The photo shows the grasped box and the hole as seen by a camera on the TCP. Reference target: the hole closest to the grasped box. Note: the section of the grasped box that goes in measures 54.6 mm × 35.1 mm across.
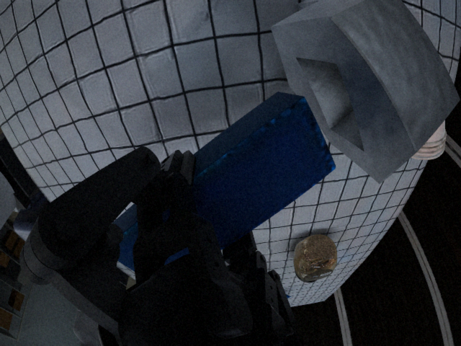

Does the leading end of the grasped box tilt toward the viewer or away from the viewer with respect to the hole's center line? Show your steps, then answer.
If it were straight, the grasped box would be seen about 76° from end-on
It's seen about 71° from end-on
Its rear end leans 76 - 71 = 5° toward the viewer, so its leading end points away from the viewer
Final answer: Away
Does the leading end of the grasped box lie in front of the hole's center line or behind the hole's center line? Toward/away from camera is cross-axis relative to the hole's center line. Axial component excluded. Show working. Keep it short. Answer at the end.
Leading end at [309, 128], hole at [333, 104]
Gap along the axis ≈ 13.4 mm
Pushed straight in, it lands at [324, 117]
Its miss has a component of 14.5 px away from the viewer
Scale that way ≈ 0.58 px/mm
Offset = 14.5 / 0.58 = 25.0 mm
Final answer: Behind
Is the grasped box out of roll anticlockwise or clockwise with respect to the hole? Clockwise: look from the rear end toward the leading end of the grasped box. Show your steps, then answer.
Across its leading end, its midline runs from [290, 93] to [323, 158]
Matched to the hole, that would run from [293, 93] to [321, 156]
So it's rolled about 7° anticlockwise
Final answer: Anticlockwise
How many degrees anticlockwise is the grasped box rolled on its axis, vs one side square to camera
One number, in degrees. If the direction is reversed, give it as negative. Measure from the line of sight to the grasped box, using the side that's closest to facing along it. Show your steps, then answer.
Across its leading end, its midline runs from [290, 93] to [323, 158]
Square to the camera, that would run from [283, 96] to [333, 162]
So it's rolled about 30° clockwise
Final answer: -30
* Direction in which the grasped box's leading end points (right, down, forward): [0.80, -0.59, -0.11]
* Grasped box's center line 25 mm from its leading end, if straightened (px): [279, 150]
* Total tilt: 4°
